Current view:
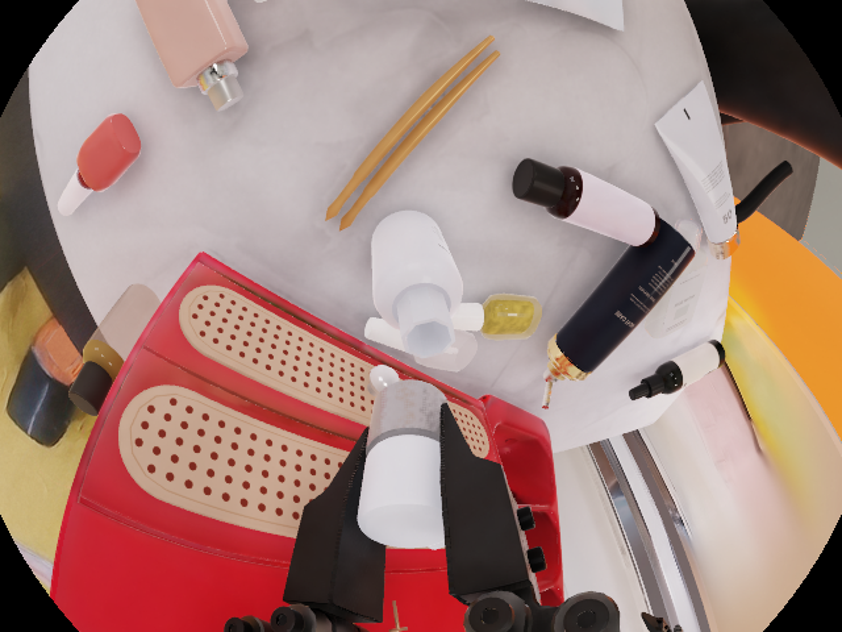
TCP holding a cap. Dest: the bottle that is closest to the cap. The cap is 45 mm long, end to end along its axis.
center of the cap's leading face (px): x=411, y=408
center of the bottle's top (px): x=428, y=339
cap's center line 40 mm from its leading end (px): x=409, y=513
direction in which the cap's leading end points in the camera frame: [-0.01, -0.41, 0.91]
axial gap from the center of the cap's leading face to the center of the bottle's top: 22 mm
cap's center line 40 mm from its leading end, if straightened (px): x=429, y=527
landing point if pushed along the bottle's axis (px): x=404, y=359
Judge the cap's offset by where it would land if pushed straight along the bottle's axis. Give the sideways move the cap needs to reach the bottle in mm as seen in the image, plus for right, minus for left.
+10 mm
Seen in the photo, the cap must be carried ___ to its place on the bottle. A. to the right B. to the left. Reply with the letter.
A
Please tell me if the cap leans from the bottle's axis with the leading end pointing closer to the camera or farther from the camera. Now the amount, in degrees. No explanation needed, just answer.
farther, 17°
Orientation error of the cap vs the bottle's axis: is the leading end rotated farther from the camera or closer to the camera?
farther
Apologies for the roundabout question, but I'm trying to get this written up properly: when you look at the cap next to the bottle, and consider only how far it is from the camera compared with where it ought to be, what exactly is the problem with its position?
It's too far from the camera
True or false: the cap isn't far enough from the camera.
False
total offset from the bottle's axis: 13 mm
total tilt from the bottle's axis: 18°
